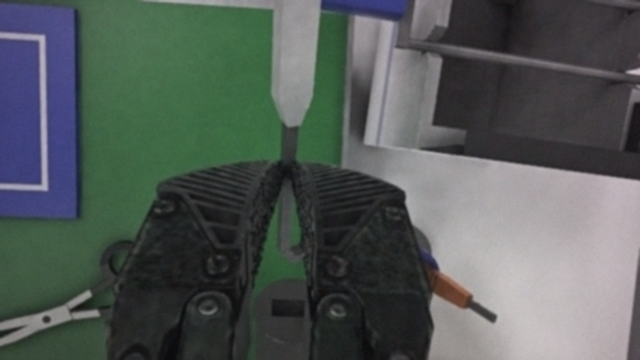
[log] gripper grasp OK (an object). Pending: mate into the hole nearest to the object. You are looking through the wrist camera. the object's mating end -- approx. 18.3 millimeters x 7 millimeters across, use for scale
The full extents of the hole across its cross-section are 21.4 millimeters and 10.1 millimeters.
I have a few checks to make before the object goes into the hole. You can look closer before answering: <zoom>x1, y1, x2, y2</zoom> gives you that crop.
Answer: <zoom>150, 100, 410, 360</zoom>
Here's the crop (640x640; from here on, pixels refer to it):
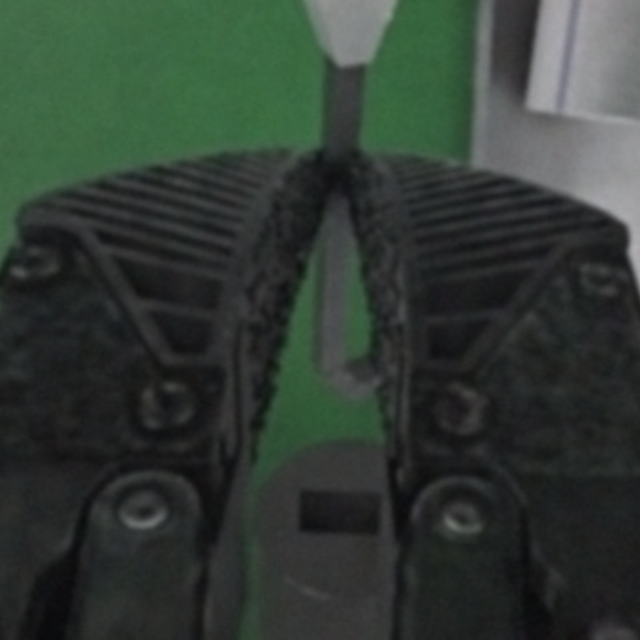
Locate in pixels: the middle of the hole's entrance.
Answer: (351, 512)
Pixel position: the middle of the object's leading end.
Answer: (361, 385)
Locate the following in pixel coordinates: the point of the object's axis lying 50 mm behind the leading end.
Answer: (381, 158)
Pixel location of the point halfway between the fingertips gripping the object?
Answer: (339, 147)
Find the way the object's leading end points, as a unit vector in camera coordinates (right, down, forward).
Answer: [-0.09, 0.80, 0.59]
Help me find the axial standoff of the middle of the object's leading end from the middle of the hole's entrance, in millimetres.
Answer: 32 mm
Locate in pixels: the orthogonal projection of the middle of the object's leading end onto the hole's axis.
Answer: (362, 400)
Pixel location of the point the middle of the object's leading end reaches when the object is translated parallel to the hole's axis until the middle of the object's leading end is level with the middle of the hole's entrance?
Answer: (351, 497)
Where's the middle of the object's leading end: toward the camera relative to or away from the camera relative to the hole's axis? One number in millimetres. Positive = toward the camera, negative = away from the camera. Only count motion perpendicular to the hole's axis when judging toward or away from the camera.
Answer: -4
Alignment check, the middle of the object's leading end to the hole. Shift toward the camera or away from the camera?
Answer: toward
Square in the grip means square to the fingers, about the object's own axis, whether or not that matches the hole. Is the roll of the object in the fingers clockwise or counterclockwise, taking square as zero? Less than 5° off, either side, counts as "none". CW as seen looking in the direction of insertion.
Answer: counterclockwise
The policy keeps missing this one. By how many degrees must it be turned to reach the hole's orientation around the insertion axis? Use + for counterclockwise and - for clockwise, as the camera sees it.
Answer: -26°
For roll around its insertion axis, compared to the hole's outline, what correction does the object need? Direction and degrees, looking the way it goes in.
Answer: Clockwise 26°
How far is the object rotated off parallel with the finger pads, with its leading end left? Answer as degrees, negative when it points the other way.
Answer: 2
